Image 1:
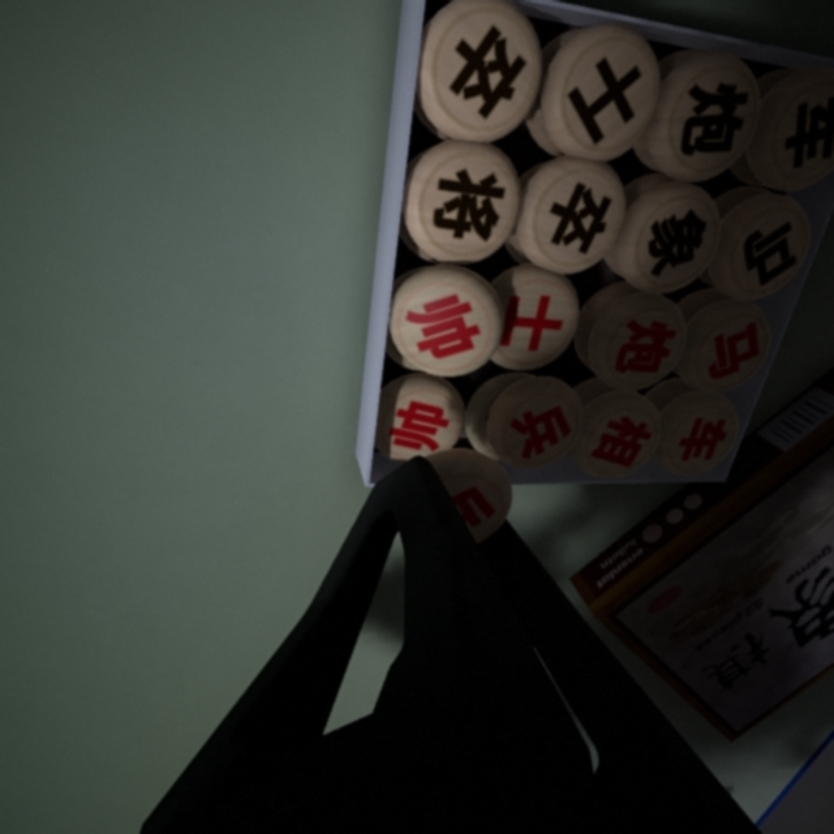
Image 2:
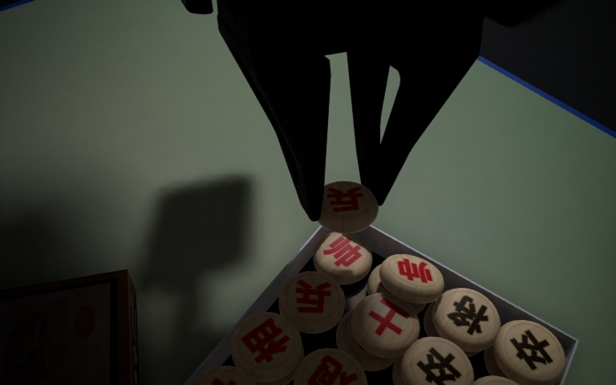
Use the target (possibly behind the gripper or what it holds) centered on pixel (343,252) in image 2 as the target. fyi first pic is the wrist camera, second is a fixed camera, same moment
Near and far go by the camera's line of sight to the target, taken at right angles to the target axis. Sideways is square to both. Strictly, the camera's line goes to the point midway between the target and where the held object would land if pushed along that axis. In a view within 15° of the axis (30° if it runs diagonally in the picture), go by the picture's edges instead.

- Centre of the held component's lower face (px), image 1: (450, 488)
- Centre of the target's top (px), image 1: (420, 426)
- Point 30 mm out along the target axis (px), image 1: (451, 487)
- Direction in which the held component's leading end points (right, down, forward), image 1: [-0.11, -0.56, 0.82]
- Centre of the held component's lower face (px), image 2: (344, 213)
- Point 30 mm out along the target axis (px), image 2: (351, 209)
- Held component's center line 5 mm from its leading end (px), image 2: (344, 204)
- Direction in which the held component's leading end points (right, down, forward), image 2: [0.00, 0.76, 0.65]
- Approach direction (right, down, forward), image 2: [-0.05, 0.65, 0.76]
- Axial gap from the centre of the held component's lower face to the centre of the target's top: 26.9 mm
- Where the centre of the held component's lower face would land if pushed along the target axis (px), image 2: (338, 251)
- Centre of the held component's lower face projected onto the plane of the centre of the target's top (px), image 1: (423, 433)

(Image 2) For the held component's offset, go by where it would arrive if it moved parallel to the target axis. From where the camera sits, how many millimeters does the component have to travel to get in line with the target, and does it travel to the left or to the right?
2.5 mm, to the right

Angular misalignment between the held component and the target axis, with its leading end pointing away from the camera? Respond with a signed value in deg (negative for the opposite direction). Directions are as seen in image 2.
-8

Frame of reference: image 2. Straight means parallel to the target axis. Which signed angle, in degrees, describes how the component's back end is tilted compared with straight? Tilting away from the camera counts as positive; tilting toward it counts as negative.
+8°
